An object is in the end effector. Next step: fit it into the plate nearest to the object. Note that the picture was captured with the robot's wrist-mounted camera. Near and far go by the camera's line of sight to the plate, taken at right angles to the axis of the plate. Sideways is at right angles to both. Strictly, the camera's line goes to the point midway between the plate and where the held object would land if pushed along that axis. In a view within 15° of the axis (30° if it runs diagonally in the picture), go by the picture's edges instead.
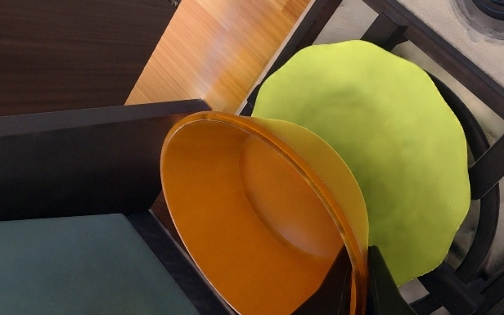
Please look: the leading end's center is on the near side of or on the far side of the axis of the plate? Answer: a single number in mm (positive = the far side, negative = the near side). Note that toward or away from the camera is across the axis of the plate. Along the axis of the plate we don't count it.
-4.0
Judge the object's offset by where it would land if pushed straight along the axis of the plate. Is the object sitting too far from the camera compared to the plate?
No
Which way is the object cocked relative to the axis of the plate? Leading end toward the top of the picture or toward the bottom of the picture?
up
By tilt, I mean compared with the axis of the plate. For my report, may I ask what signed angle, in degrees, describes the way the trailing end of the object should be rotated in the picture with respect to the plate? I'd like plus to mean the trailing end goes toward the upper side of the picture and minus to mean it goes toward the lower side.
+15°
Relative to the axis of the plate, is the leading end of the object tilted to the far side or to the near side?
near side
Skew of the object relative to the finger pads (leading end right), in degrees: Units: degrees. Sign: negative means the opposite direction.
30
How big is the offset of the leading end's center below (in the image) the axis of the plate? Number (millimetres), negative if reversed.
2.3
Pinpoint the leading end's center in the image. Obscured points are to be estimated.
(302, 192)
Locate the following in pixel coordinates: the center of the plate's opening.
(337, 172)
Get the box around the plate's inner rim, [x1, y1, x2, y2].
[255, 73, 437, 271]
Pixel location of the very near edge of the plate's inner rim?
(430, 137)
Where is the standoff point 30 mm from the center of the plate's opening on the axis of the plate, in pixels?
(299, 186)
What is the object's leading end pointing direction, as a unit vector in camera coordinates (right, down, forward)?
[0.60, -0.41, 0.68]
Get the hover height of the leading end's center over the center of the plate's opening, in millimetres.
35.8 mm
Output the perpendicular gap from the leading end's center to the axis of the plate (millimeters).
4.6 mm
